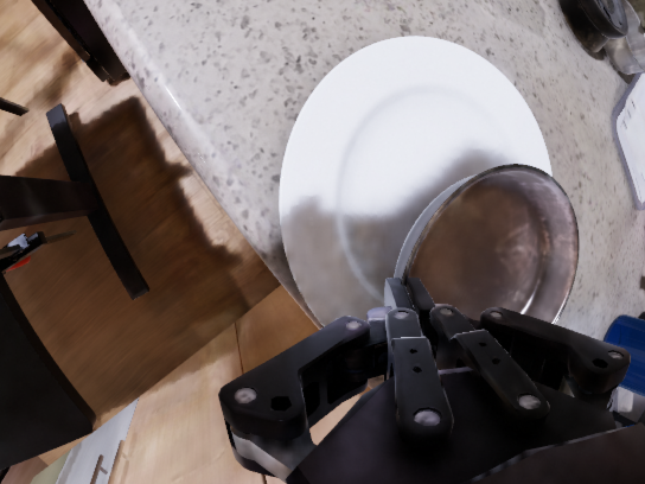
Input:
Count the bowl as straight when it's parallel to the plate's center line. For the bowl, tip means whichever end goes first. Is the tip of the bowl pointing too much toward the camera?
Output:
No

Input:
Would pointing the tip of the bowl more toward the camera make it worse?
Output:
No

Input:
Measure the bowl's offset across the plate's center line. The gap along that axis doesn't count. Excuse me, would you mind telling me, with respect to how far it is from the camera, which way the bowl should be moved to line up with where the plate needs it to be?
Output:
Nearer the camera

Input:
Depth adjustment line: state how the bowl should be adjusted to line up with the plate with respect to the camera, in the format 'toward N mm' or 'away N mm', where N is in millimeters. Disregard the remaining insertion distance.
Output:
toward 11.0 mm

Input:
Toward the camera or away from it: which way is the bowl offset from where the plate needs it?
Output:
Away

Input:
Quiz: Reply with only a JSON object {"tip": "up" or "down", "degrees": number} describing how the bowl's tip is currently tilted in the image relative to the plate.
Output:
{"tip": "up", "degrees": 9.4}

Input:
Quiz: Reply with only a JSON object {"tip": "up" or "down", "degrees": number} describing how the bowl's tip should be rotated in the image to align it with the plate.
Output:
{"tip": "down", "degrees": 9.4}

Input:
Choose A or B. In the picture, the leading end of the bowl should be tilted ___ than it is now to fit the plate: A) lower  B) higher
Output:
A

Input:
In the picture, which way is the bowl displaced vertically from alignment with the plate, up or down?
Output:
Down
